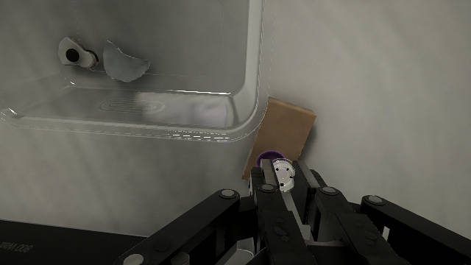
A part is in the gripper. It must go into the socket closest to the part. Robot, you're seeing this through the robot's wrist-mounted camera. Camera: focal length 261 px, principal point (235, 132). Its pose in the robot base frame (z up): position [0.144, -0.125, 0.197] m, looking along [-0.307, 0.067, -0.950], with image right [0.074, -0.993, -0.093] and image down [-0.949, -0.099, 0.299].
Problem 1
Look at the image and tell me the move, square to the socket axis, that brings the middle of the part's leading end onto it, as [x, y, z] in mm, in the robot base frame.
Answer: [-6.6, 4.8, 0.0]
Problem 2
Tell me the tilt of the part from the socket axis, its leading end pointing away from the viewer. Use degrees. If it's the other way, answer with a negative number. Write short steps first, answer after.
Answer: Leading end at (281, 172)
10 mm back along its center line: (282, 177)
If it were straight, that would be at (282, 179)
The difference has a component of 1.7 px toward the viewer
At about 1.49 px/mm, that's 1.7 / 1.49 = 1.1 mm
Its back end leans asin(1.1 / 10) = 6° that way, so its leading end points away from the viewer
Answer: 6
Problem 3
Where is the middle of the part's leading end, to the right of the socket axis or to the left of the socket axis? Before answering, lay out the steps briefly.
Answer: Leading end at (281, 172), socket at (271, 164)
Gap along the axis ≈ 24.5 mm
Pushed straight in, it lands at (278, 157)
Its miss has a component of 8.4 px to the right
Scale that way ≈ 1.37 px/mm
Offset = 8.4 / 1.37 = 6.1 mm
Answer: right
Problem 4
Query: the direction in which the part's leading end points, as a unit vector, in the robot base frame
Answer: [-0.11, -0.01, -0.99]
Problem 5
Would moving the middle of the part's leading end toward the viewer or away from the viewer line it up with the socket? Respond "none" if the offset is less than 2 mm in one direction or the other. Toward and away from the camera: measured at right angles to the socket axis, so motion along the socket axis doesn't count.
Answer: away
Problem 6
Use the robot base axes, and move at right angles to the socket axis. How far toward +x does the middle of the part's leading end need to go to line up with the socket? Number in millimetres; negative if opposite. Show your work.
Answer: Move to the right ≈ -6.2 mm, along [0.23, -0.97, 0.00]
Move away from the viewer ≈ 5.4 mm, along [-0.97, -0.23, 0.00]
x: -6.2 × 0.23 + 5.4 × -0.97 = -6.7 mm
Answer: -6.7
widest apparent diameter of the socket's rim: 29 px
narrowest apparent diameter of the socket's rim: 26 px
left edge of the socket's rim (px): (256, 166)
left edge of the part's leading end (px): (266, 173)
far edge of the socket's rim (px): (272, 177)
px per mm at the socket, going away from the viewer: 1.2
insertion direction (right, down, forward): [0.09, -0.30, 0.95]
